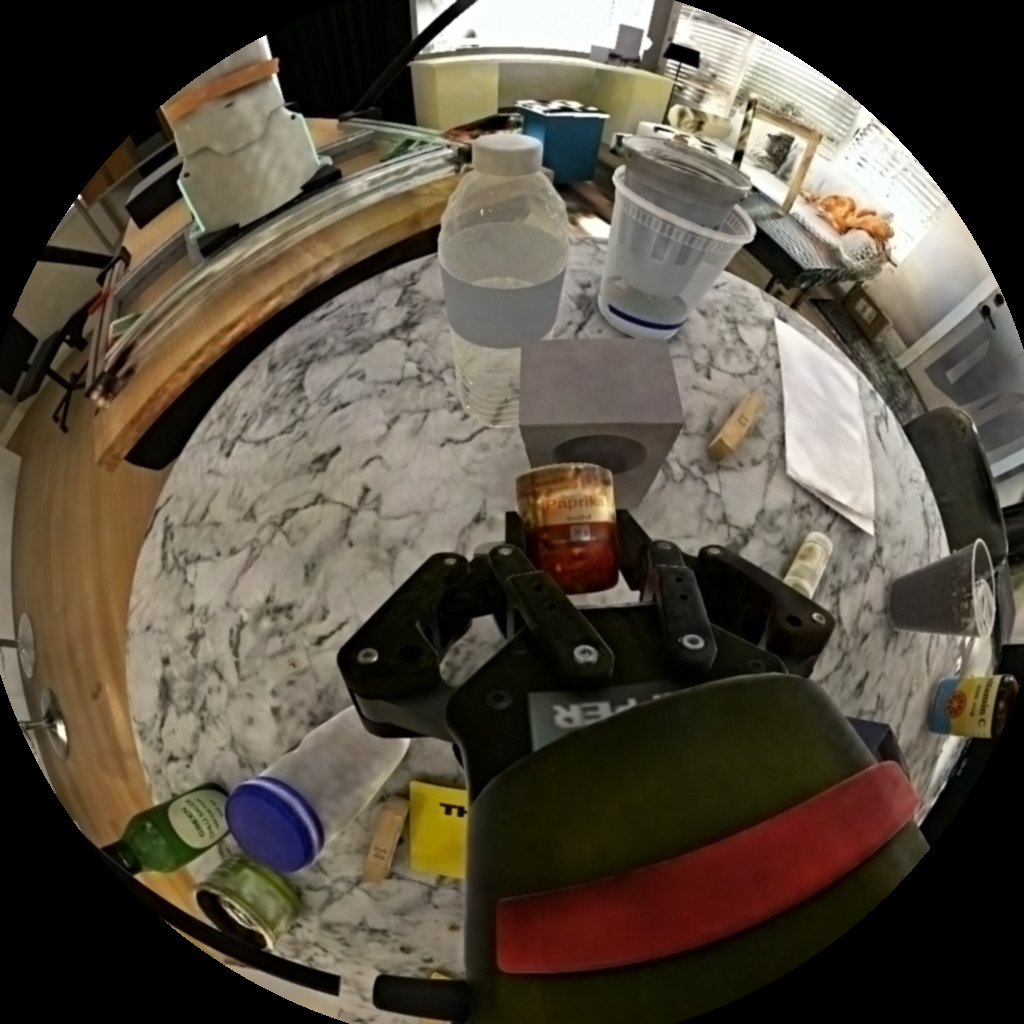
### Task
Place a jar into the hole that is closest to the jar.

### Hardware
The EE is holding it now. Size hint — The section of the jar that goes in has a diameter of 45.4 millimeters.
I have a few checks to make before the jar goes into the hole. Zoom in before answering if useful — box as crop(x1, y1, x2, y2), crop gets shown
crop(430, 370, 730, 670)
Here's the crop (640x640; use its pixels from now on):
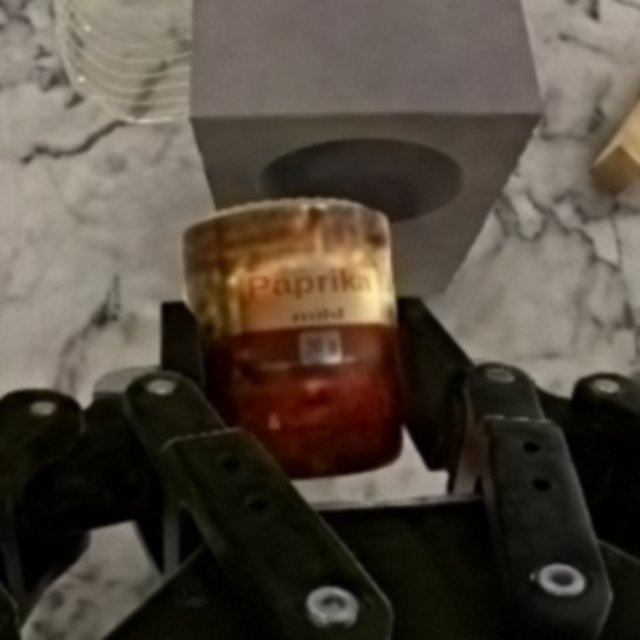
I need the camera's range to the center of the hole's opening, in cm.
17.6 cm
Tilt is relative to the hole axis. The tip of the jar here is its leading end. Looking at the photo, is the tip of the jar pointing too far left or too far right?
It's pointing too far left.
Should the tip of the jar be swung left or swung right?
It should be swung right.
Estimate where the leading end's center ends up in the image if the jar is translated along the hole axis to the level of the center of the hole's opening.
(282, 187)
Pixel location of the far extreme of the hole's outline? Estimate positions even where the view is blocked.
(357, 225)
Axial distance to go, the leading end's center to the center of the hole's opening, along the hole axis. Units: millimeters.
7.2 mm
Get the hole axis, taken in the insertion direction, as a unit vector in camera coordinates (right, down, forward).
[0.03, -0.96, 0.27]
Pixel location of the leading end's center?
(282, 217)
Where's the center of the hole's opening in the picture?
(360, 187)
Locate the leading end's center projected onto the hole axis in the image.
(362, 217)
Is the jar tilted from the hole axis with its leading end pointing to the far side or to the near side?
near side
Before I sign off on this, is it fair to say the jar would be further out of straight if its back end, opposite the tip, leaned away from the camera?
Yes
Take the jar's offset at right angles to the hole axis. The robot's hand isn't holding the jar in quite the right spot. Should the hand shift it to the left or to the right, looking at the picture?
It should shift it to the right.
